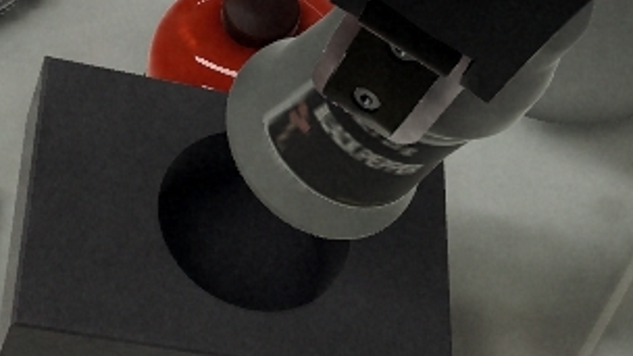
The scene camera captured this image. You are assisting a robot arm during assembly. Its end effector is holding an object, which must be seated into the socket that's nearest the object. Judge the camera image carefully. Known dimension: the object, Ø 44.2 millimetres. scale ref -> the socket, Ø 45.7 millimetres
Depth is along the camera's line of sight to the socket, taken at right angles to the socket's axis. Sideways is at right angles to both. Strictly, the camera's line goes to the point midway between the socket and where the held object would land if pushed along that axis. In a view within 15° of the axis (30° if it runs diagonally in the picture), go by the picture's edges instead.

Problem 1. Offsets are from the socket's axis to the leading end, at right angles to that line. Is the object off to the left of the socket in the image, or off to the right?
It's off to the right.
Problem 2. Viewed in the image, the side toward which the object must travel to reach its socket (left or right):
Left
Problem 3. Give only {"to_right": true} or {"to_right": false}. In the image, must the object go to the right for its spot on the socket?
{"to_right": false}
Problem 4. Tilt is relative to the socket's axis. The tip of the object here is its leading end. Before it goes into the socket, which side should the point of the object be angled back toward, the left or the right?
It should be angled back toward the right.
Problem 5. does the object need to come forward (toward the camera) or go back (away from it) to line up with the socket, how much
forward, 3 mm
